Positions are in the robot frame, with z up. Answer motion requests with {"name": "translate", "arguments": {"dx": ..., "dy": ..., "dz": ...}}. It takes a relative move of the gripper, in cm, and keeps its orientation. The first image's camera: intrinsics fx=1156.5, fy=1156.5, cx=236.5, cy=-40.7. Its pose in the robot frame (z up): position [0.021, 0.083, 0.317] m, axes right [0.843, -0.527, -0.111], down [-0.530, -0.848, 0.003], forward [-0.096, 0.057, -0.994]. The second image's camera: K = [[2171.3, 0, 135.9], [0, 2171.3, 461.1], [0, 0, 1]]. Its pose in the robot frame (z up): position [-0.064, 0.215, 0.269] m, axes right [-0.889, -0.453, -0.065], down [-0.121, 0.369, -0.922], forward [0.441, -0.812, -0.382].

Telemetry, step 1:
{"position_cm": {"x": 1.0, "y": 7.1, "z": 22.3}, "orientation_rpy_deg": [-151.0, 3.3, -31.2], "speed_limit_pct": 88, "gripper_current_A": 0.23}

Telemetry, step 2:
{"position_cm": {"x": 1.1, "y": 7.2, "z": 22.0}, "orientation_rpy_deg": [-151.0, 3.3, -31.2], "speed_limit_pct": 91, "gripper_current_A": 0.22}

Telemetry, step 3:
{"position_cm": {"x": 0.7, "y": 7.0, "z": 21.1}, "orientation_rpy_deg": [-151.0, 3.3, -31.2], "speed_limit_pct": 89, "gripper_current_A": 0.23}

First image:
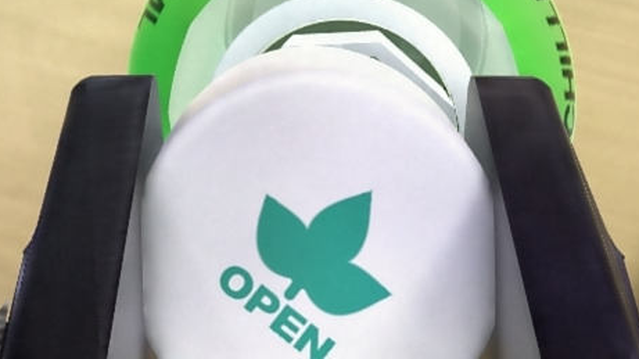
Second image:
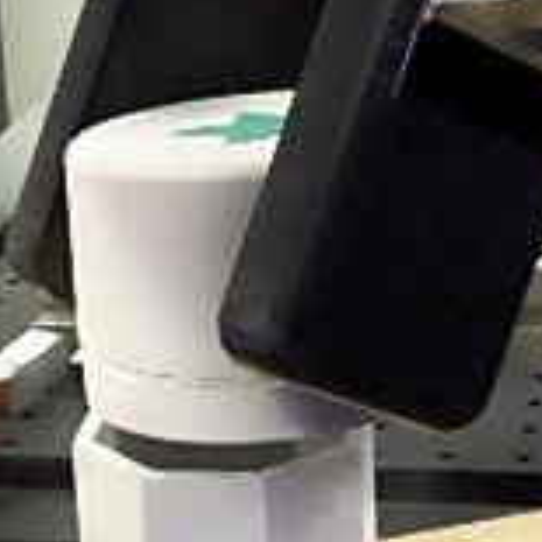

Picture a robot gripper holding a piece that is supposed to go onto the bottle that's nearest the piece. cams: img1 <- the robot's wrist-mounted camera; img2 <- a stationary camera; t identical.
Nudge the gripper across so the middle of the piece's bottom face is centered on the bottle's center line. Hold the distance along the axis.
{"name": "translate", "arguments": {"dx": 0.4, "dy": 0.2, "dz": 0.0}}
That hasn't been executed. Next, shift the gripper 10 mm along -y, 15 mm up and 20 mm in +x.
{"name": "translate", "arguments": {"dx": 2.0, "dy": -1.0, "dz": 1.5}}
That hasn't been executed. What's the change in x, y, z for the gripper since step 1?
{"x": -0.3, "y": -0.1, "z": -1.2}
